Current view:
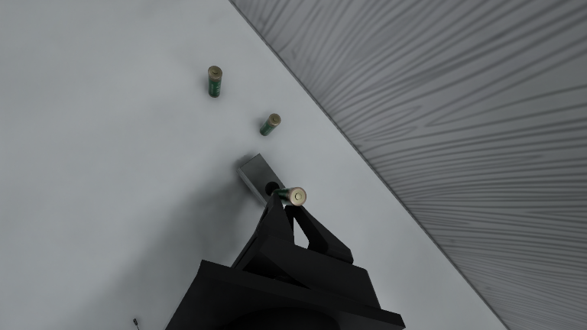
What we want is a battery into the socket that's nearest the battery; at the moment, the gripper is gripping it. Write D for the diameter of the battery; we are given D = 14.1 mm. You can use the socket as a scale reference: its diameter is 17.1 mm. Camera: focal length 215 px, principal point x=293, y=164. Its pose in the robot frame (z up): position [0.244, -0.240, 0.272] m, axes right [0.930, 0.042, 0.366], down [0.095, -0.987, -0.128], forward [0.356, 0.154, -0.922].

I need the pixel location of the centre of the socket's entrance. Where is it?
x=272, y=189

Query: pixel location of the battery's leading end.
x=278, y=196

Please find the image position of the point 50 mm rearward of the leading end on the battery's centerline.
x=298, y=196

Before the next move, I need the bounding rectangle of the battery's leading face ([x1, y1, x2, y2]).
[270, 188, 285, 203]

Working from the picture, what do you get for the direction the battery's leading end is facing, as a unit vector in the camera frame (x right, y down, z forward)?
[-0.37, 0.13, 0.92]

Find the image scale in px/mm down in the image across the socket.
0.9

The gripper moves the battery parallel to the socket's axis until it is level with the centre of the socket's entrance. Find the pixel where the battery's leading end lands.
x=267, y=196

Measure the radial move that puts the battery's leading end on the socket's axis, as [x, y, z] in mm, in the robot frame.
[5.3, 8.2, 0.0]

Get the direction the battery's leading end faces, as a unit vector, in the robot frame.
[0.00, 0.00, -1.00]

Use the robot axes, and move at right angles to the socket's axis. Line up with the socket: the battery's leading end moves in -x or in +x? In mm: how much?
+x, 5.3 mm

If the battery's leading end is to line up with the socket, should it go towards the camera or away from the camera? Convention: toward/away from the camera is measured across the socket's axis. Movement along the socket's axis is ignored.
Away

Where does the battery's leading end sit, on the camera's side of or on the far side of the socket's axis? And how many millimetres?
Camera's side, 6.0 mm
